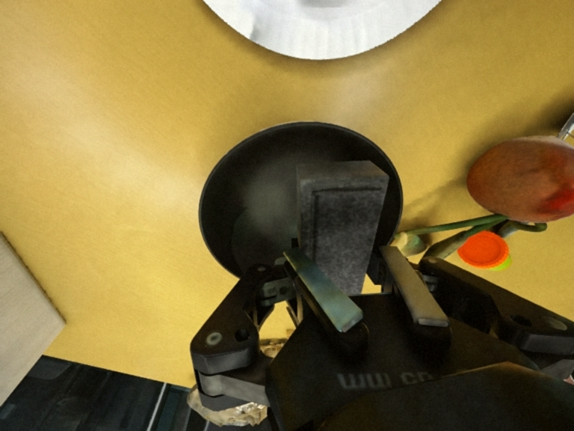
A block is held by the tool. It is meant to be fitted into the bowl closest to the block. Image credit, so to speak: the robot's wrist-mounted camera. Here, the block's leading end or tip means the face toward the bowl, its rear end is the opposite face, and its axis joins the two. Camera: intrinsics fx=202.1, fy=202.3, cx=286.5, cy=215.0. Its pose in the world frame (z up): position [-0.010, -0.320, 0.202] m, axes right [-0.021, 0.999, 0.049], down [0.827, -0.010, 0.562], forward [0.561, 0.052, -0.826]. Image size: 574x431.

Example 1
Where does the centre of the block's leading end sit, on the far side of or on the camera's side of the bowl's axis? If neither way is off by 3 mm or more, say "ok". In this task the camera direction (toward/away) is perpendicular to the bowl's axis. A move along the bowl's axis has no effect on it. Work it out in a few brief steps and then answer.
Leading end at (326, 235), bowl at (301, 230)
Gap along the axis ≈ 6.6 mm
Pushed straight in, it lands at (325, 230)
Its miss has a component of 6.1 px away from the camera
Scale that way ≈ 0.9 px/mm
Offset = 6.1 / 0.9 = 6.8 mm
=> far side
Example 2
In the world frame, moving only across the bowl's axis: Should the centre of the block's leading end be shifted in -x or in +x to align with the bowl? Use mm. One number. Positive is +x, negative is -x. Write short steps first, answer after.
Move right ≈ -19.4 mm, along [-0.28, 0.96, 0.00]
Move away from the camera ≈ -6.8 mm, along [0.96, 0.28, 0.00]
x: -19.4 × -0.28 + -6.8 × 0.96 = -1.1 mm
=> -1.1
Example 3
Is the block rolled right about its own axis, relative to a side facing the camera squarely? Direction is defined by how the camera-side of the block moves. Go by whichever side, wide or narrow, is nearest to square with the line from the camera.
yes
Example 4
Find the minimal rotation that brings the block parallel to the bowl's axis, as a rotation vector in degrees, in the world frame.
[-1, 3, 0]
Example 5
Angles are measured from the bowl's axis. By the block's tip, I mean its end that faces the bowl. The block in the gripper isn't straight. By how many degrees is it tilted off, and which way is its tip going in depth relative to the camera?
3°, tip away from the camera
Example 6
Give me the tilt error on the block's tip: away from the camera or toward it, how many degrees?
Away from the camera, 3°
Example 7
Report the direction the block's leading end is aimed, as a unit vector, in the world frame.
[0.04, 0.02, -1.00]
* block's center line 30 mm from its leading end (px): (335, 261)
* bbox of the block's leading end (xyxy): [296, 159, 369, 286]
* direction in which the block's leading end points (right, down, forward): [-0.03, -0.52, 0.85]
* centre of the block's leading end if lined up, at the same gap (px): (302, 235)
